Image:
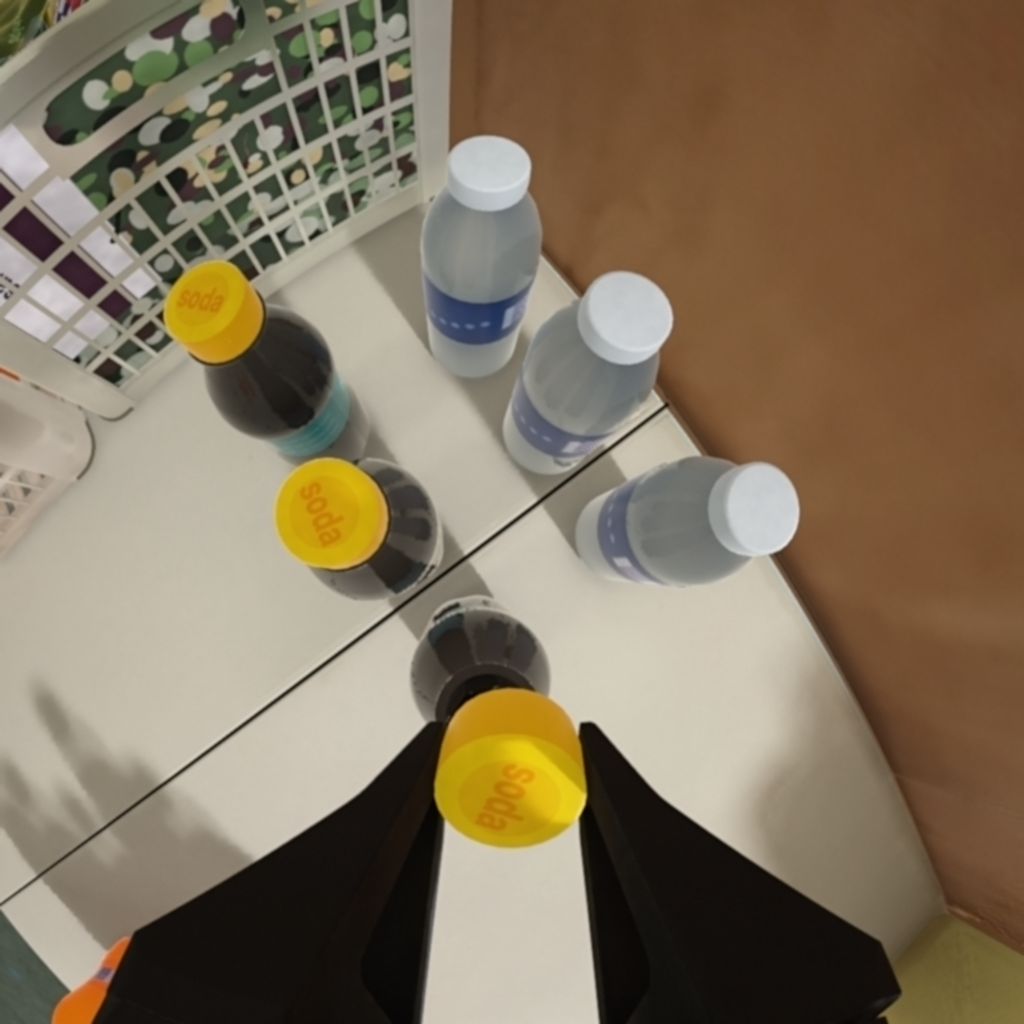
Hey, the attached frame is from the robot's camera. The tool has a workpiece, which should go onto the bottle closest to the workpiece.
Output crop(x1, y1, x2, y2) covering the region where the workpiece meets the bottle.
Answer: crop(380, 590, 640, 850)
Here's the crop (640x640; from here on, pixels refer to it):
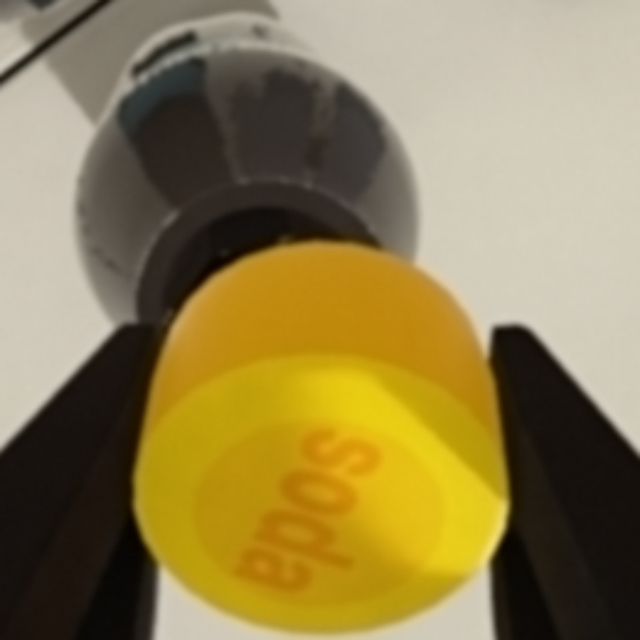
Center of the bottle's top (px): (274, 345)
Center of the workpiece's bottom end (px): (324, 382)
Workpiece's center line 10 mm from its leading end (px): (322, 449)
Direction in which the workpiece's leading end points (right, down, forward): [0.01, -0.13, 0.99]
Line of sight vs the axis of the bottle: 18.2 degrees
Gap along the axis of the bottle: 24 mm
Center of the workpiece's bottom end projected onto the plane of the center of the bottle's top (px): (299, 306)
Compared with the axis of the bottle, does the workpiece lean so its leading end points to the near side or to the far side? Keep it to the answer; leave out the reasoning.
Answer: Near side
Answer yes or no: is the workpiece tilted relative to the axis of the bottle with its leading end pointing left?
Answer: No
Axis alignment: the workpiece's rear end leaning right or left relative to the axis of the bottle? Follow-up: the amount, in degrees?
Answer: Left, 9.5 degrees
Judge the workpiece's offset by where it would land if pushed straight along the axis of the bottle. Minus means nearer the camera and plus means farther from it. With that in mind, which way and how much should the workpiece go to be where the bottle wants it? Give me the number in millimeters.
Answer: +3 mm
